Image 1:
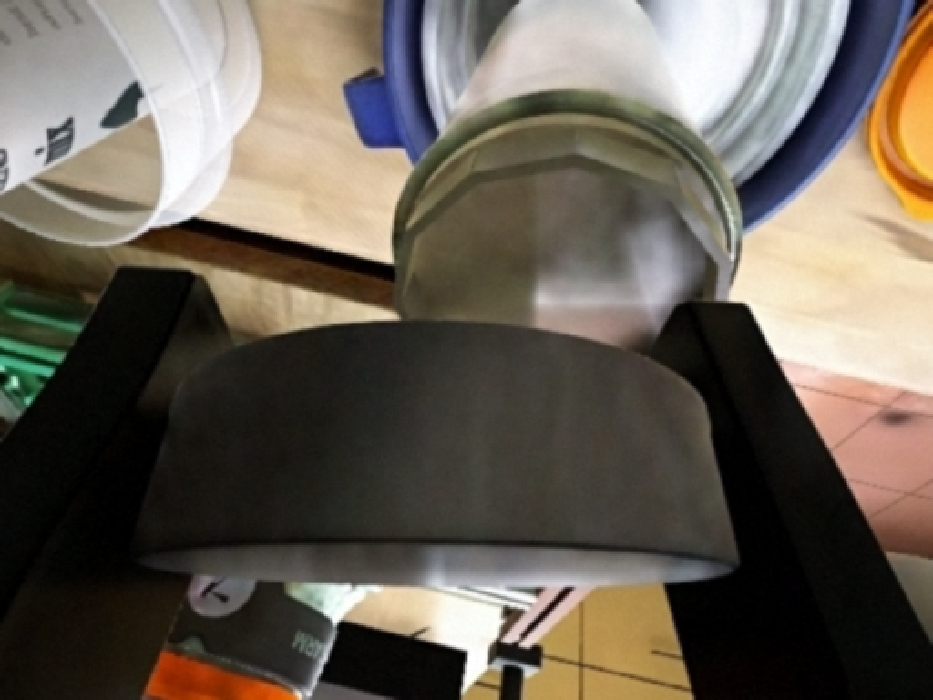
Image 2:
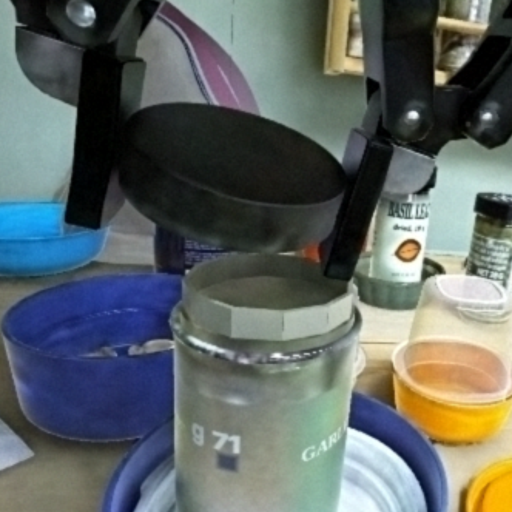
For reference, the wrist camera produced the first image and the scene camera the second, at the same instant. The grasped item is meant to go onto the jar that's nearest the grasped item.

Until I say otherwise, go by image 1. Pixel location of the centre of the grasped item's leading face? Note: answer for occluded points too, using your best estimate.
(444, 445)
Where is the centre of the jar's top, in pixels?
(550, 317)
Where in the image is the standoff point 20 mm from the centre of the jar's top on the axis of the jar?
(541, 441)
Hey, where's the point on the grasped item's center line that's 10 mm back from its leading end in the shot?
(441, 548)
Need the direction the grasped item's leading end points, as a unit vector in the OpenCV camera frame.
[0.01, -0.88, 0.47]
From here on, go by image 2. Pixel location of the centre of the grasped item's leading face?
(235, 193)
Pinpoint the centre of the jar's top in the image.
(273, 278)
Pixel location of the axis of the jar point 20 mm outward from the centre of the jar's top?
(276, 204)
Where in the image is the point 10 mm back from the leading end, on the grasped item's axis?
(244, 157)
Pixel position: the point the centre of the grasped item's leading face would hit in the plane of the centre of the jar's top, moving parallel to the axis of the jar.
(233, 278)
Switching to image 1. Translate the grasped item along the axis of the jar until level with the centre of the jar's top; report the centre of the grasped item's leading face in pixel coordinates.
(477, 309)
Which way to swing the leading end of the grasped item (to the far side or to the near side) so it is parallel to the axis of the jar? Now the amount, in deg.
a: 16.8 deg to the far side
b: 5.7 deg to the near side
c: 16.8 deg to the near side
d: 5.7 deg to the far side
a
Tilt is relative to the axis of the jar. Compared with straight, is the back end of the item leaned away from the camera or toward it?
Away from the camera
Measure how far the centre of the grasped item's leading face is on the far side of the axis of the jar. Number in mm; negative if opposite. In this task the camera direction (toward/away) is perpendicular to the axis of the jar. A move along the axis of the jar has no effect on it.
0.5
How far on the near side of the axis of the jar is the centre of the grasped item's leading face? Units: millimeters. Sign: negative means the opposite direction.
-0.5
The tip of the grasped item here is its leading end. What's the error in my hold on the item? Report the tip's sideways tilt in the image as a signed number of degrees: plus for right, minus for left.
-9.5°
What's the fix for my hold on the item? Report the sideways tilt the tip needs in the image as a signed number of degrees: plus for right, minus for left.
9.5°
